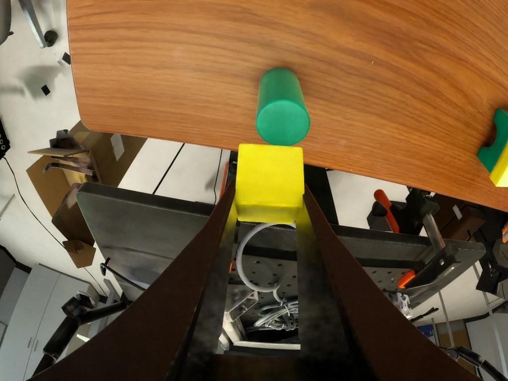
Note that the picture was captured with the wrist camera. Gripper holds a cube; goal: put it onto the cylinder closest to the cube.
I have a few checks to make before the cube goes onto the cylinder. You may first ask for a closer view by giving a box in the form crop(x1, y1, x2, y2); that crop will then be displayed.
crop(190, 80, 350, 240)
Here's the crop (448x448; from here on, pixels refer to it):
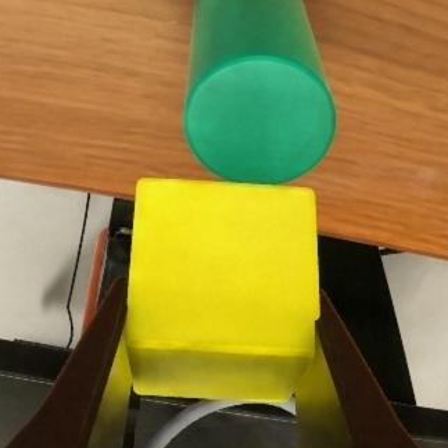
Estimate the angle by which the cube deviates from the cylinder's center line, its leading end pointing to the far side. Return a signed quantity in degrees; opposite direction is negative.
-25.2
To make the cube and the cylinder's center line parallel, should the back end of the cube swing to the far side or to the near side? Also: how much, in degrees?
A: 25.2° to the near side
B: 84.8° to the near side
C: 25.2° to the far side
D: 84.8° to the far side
A
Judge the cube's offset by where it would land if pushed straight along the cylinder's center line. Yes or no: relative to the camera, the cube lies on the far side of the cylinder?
Yes
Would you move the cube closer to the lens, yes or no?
Yes
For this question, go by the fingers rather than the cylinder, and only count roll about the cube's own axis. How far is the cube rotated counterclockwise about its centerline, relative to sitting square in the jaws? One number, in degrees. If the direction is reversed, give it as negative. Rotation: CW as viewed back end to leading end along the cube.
-0.6
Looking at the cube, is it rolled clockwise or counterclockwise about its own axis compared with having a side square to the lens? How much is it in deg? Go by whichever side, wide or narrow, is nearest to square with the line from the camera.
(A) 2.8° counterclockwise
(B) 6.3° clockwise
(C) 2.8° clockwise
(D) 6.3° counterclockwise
C
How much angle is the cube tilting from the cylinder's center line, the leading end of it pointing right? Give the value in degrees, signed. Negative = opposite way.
2.5
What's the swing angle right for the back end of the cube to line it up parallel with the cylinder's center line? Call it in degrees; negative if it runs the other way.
2.5
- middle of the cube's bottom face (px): (220, 222)
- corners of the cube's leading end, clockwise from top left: (136, 173), (316, 185), (287, 262), (142, 253)
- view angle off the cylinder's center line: 29.4°
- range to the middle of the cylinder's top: 13.8 cm
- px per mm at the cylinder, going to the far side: 4.5
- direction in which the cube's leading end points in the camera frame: [0.06, -0.93, 0.35]
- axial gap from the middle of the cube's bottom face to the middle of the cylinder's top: 18 mm
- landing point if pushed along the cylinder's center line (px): (221, 167)
